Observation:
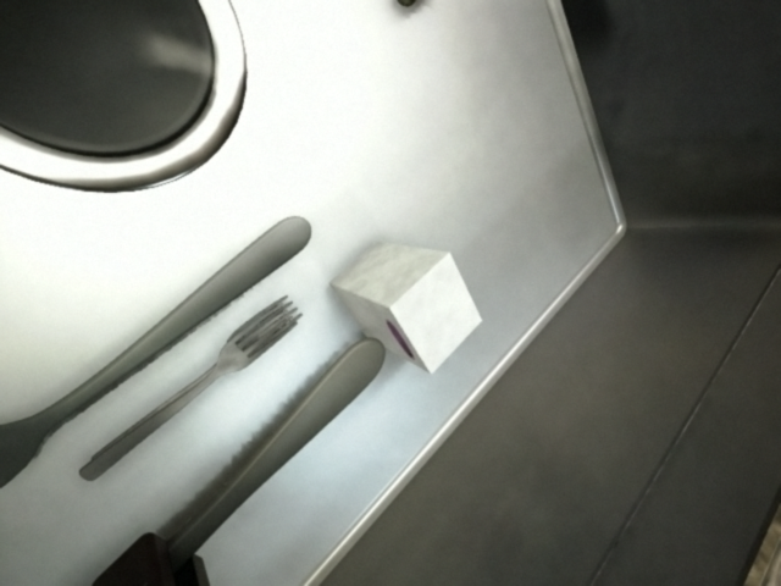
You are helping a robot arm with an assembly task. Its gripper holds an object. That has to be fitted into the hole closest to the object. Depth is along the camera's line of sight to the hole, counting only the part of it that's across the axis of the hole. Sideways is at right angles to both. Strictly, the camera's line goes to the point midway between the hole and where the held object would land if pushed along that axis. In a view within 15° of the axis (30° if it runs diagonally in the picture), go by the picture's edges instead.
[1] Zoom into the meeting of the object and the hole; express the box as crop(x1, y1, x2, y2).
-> crop(210, 250, 440, 480)
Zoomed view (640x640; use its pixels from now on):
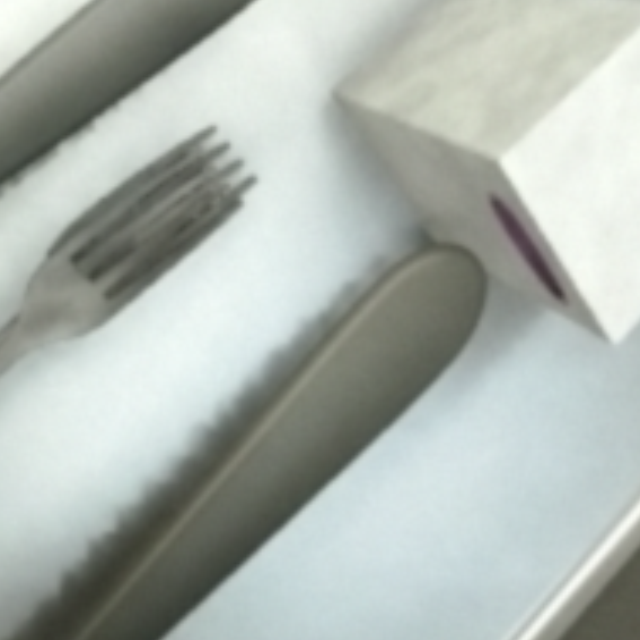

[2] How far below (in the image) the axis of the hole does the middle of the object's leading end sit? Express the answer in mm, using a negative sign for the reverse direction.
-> -4.5

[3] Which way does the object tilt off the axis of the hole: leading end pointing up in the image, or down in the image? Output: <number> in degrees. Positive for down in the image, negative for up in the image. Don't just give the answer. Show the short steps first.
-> Leading end at (477, 257)
50 mm back along its center line: (222, 513)
If it were straight, that would be at (217, 508)
The difference has a component of 6.5 px down in the image
At about 7.38 px/mm, that's 6.5 / 7.38 = 0.9 mm
Its rear end leans asin(0.9 / 50) = 1° that way, so its leading end points up in the image
=> -1

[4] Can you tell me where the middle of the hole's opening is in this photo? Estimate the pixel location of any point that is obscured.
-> (527, 250)

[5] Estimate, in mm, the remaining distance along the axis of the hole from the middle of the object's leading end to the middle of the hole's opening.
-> 6.6 mm

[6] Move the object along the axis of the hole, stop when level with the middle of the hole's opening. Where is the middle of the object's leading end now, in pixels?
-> (508, 228)
